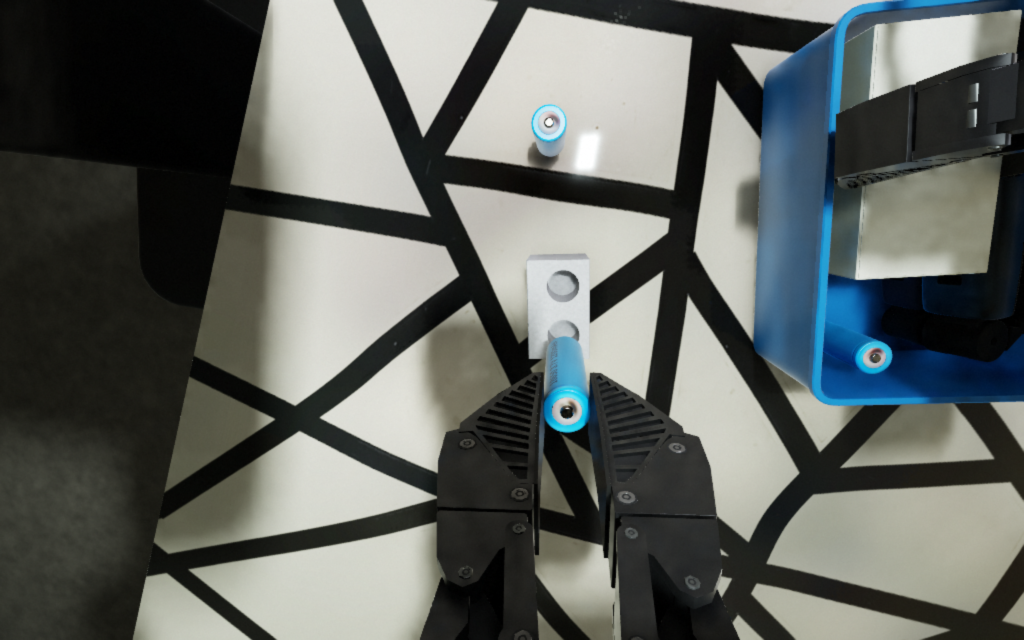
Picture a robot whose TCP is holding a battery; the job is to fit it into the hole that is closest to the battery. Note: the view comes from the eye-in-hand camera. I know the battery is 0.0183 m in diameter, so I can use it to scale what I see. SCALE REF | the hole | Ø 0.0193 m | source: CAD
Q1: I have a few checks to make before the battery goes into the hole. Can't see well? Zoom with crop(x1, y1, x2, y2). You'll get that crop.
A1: crop(500, 290, 640, 430)
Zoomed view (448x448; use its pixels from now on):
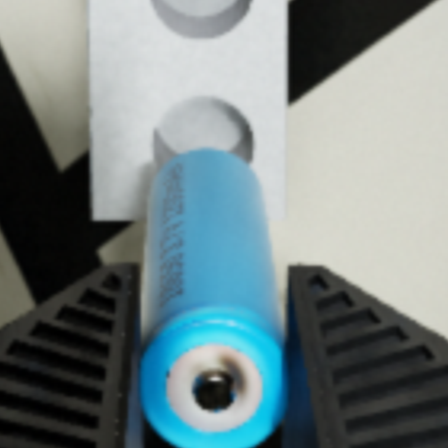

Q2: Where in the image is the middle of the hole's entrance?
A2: (203, 145)

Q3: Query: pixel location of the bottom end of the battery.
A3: (206, 201)

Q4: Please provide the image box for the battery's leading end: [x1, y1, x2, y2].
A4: [148, 146, 264, 255]

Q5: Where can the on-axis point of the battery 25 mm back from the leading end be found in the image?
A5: (208, 259)

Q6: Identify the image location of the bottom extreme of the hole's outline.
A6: (201, 195)

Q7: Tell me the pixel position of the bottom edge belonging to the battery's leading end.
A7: (204, 255)

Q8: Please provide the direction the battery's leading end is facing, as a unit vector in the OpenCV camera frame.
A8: [0.09, -0.27, 0.96]

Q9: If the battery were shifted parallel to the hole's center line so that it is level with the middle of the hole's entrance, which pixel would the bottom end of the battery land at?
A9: (202, 131)

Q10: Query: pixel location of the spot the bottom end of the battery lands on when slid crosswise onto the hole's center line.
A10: (207, 218)

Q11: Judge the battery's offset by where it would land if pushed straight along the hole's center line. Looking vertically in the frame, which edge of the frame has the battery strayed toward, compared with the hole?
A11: The top edge

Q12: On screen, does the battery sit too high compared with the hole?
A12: Yes

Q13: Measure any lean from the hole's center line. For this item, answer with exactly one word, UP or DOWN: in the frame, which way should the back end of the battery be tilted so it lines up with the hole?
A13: UP

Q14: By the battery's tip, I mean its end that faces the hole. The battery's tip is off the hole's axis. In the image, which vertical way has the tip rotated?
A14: Up
